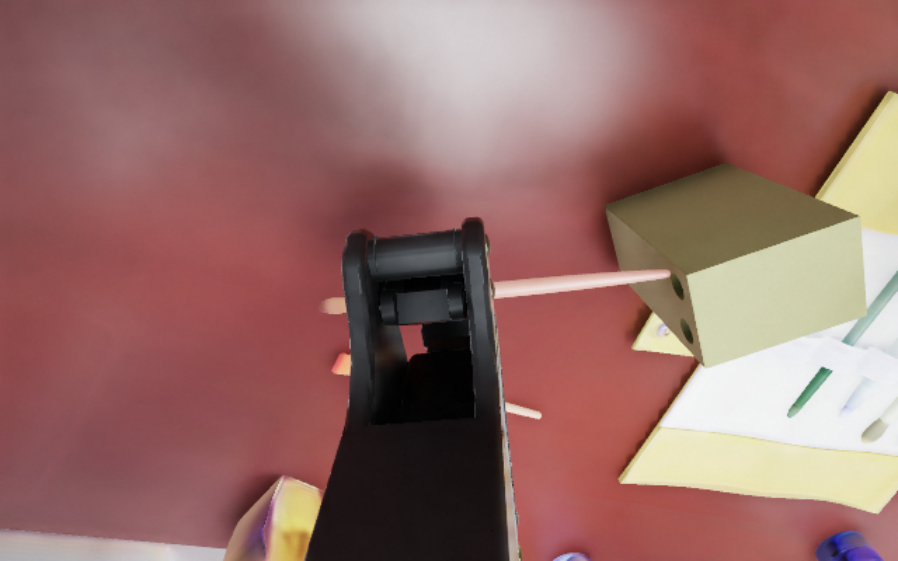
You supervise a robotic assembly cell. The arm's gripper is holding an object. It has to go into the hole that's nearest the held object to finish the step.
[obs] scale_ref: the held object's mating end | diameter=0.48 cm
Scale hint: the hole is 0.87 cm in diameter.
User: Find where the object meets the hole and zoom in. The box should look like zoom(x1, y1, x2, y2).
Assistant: zoom(580, 200, 730, 350)
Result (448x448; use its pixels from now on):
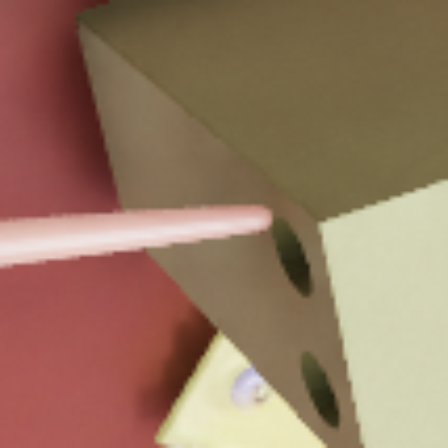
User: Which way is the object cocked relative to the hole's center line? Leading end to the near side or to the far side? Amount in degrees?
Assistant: 0 deg
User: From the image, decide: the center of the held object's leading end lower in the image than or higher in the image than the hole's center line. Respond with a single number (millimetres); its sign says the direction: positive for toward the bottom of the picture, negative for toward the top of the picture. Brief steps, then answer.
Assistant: Leading end at (268, 216), hole at (292, 256)
Gap along the axis ≈ 1.4 mm
Pushed straight in, it lands at (281, 212)
Its miss has a component of 45.0 px toward the top of the picture
Scale that way ≈ 9.98 px/mm
Offset = 45.0 / 9.98 = 4.5 mm
So: -4.5
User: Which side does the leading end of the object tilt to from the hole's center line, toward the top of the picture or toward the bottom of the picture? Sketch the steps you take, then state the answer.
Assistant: Leading end at (268, 216)
20 mm back along its center line: (66, 237)
If it were straight, that would be at (77, 282)
The difference has a component of 46.3 px toward the top of the picture
At about 9.91 px/mm, that's 46.3 / 9.91 = 4.7 mm
Its rear end leans asin(4.7 / 20) = 14° that way, so its leading end points toward the bottom of the picture
So: Down
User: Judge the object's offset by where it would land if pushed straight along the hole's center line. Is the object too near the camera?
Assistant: Yes
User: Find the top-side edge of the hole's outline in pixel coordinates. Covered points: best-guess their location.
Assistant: (276, 215)
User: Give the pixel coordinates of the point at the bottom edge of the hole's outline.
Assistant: (308, 297)
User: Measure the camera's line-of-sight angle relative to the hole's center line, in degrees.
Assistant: 74
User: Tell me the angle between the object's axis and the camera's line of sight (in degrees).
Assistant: 75
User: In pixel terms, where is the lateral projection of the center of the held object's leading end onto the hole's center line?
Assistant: (278, 260)
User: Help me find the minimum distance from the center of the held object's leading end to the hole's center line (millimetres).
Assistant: 5.0
